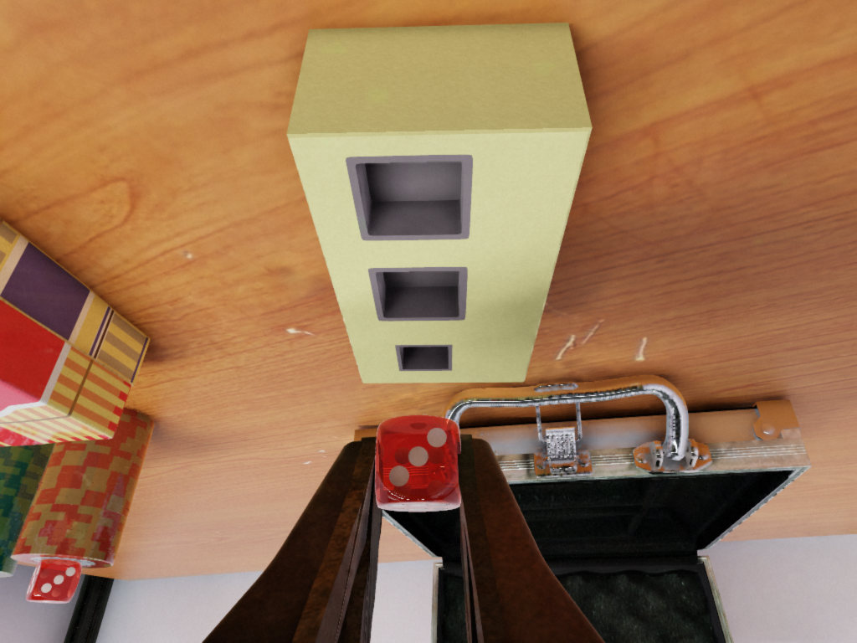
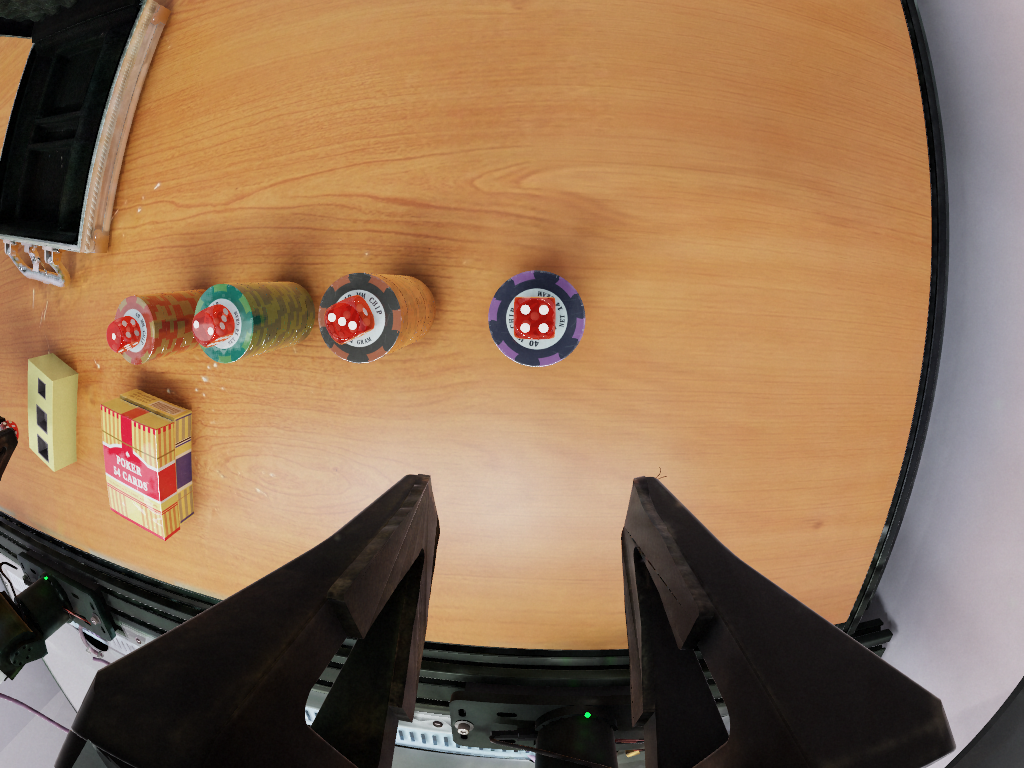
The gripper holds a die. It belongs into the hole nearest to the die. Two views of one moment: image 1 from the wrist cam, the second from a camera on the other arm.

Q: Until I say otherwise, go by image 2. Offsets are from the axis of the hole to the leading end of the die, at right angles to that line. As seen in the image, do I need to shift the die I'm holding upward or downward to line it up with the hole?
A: upward

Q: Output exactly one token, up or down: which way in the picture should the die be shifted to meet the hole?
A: up

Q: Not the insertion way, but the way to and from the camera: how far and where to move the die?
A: 1 mm closer to the camera

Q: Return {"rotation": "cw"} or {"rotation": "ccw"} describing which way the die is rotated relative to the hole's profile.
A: {"rotation": "cw"}

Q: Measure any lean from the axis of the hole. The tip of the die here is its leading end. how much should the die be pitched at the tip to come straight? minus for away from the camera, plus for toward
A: +3°

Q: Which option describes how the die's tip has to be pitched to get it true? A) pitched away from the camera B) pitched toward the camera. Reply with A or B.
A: B

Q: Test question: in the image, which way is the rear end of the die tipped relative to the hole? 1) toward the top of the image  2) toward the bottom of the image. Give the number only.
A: 1
